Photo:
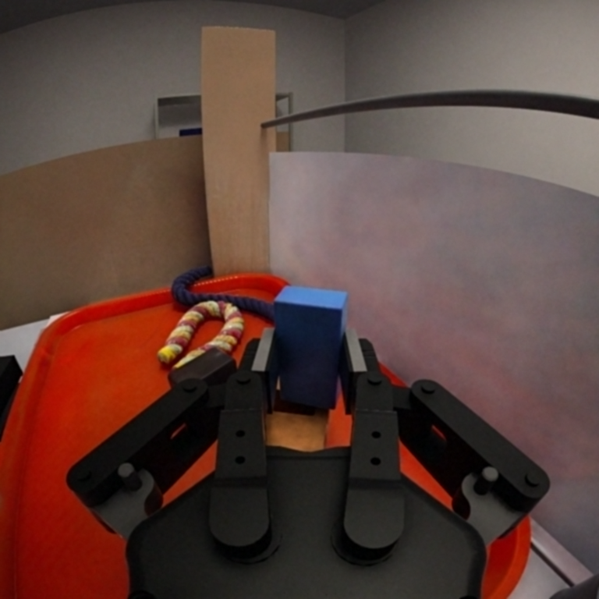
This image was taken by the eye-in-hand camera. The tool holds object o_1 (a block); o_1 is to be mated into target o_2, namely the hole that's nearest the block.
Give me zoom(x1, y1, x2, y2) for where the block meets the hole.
zoom(200, 270, 410, 480)
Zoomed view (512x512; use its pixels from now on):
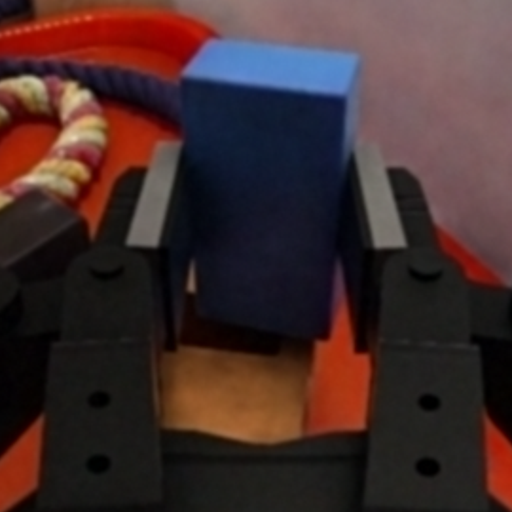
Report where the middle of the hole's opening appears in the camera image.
[214, 321]
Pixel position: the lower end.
[271, 307]
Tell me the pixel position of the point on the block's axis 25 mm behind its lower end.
[270, 220]
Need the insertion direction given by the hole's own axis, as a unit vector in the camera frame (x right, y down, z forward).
[0.00, 0.89, 0.46]
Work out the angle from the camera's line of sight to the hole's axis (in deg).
44
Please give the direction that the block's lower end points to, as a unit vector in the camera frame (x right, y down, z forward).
[0.03, 0.88, 0.47]
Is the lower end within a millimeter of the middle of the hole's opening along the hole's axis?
No
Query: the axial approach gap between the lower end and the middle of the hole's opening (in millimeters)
4.9
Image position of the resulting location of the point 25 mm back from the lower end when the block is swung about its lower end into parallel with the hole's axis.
[273, 219]
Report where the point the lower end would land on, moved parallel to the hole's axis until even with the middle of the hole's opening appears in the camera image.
[270, 322]
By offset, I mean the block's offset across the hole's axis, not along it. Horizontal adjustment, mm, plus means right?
-12.6 mm
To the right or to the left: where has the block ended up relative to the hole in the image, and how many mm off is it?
To the right, 12.6 mm
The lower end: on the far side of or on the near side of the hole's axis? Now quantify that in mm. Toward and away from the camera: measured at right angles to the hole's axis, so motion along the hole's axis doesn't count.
0.6 mm to the near side
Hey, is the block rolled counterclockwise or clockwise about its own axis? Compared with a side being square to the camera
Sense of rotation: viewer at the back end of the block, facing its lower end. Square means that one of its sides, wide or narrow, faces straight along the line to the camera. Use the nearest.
Clockwise
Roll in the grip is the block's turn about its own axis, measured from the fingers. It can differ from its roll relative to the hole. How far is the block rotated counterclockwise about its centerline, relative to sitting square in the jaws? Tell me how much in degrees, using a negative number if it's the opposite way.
-15
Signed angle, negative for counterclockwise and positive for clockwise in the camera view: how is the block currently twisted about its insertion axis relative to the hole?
8°
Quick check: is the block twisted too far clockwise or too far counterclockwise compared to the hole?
clockwise
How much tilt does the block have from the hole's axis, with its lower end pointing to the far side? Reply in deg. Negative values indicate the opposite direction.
1
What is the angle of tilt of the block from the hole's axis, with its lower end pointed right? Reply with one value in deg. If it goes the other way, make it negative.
1
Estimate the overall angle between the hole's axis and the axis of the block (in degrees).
2
